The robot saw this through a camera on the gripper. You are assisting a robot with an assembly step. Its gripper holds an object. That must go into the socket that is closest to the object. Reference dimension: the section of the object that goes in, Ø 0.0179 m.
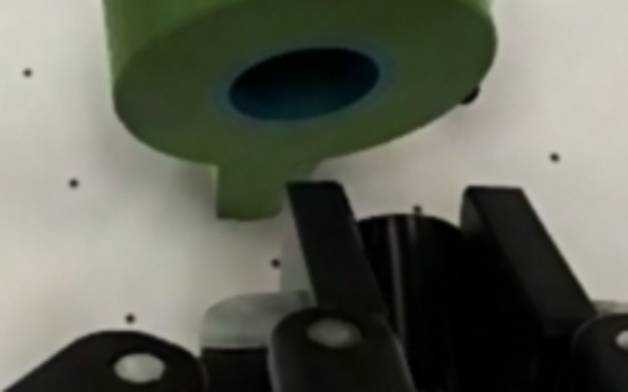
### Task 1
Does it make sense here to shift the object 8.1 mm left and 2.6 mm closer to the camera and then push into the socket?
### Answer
Not yet. Tilt the object's tail end 7° right, pivoting on its leading end. Then make that move, and slide it straight in.
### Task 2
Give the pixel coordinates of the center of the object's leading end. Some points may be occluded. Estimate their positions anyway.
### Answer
(397, 236)
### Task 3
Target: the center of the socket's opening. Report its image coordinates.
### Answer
(303, 86)
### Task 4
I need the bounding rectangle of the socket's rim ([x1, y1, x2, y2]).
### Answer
[228, 47, 379, 120]
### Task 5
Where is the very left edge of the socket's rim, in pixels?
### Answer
(229, 100)
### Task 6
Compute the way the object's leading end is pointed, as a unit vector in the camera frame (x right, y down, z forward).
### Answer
[0.04, -0.89, 0.45]
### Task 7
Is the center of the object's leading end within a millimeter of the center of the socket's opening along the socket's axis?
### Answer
no
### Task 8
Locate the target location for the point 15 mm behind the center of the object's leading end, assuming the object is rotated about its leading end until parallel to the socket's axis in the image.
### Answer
(420, 350)
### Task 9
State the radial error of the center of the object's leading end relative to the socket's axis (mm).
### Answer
8.5 mm
